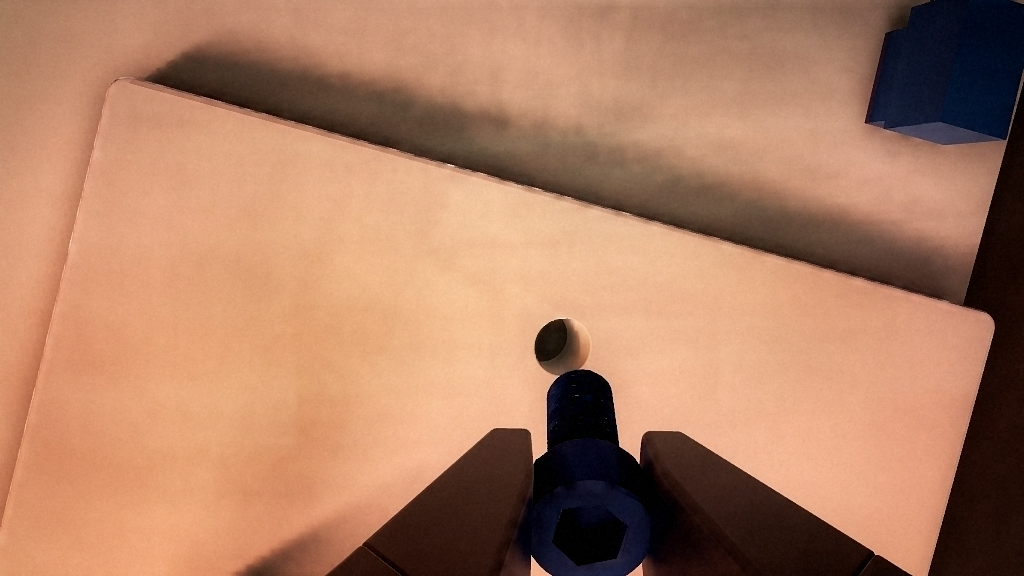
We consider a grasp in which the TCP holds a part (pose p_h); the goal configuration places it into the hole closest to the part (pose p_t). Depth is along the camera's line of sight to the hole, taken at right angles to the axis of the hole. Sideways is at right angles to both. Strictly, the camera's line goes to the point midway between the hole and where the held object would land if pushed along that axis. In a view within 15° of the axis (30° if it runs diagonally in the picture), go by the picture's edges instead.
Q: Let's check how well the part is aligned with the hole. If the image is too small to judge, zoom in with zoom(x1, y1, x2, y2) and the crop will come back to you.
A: zoom(410, 196, 790, 576)
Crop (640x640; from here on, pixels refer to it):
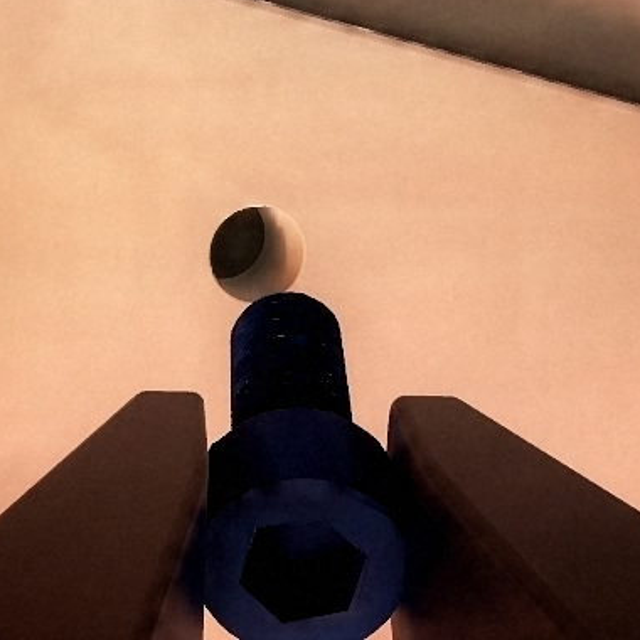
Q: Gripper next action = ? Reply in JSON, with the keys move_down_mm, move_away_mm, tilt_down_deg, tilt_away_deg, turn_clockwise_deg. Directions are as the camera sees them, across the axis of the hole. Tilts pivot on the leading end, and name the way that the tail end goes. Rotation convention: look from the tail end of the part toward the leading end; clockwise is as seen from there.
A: {"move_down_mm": -4.6, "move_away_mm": 5.9, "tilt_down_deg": -22, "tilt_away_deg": 2, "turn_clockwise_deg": 0}
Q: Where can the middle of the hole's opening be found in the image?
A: (257, 254)
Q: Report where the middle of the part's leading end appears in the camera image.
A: (285, 337)
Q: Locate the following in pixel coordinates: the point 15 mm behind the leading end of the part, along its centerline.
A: (293, 447)
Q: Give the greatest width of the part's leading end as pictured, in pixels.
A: 112
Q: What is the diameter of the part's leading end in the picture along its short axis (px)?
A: 98
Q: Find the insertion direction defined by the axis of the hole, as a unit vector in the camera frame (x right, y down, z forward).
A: [-0.21, -0.08, 0.97]
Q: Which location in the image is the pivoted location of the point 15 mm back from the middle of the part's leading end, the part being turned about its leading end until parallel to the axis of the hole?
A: (348, 380)
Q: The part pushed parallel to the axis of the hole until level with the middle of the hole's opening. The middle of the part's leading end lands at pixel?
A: (179, 264)
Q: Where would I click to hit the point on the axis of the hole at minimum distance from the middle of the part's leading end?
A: (383, 323)
